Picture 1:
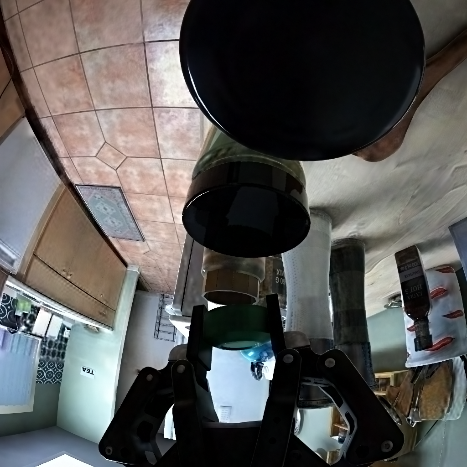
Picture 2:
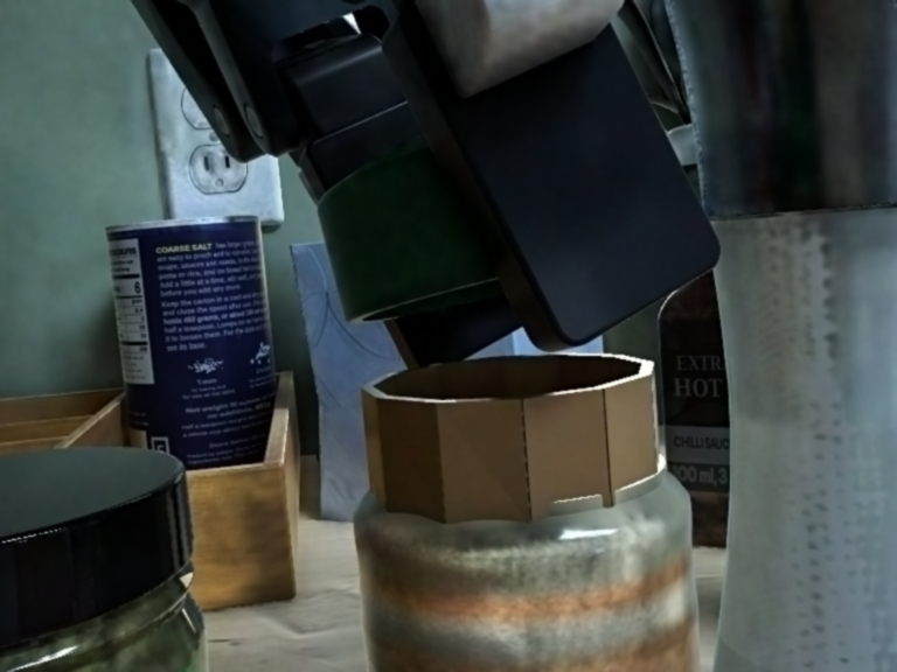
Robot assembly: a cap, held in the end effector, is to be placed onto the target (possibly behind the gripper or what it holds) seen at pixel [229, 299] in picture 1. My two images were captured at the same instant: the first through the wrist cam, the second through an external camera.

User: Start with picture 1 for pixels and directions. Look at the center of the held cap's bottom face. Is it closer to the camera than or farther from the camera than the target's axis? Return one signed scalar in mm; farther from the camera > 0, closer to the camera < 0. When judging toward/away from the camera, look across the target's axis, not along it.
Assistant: 1.3

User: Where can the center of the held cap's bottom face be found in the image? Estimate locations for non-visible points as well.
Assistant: (237,316)

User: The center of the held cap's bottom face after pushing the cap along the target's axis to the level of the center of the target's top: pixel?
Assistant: (238,300)

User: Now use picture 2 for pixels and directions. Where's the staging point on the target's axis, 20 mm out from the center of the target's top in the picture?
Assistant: (494,207)

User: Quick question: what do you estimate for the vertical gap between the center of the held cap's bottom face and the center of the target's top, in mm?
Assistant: 10.2 mm

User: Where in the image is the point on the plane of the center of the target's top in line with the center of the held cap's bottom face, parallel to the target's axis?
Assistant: (511,367)

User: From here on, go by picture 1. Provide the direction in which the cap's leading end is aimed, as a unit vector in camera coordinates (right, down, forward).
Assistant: [-0.05, -0.77, 0.64]

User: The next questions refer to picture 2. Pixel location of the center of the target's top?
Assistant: (507,374)

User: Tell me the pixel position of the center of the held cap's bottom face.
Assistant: (505,286)

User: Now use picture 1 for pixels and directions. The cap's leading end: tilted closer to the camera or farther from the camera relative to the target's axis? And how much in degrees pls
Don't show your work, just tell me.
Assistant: Farther, 8.2°

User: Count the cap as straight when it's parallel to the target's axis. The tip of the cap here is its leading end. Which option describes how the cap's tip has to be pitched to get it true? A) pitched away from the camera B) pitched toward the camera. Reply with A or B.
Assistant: B

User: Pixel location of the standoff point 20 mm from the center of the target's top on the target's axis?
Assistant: (226,331)

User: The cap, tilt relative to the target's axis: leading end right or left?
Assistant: Left

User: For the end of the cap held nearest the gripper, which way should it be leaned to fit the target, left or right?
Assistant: left

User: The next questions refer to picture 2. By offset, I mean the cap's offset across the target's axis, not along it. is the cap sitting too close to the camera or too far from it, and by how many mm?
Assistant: too far from the camera, 5.7 mm

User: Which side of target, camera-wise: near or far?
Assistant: Far.
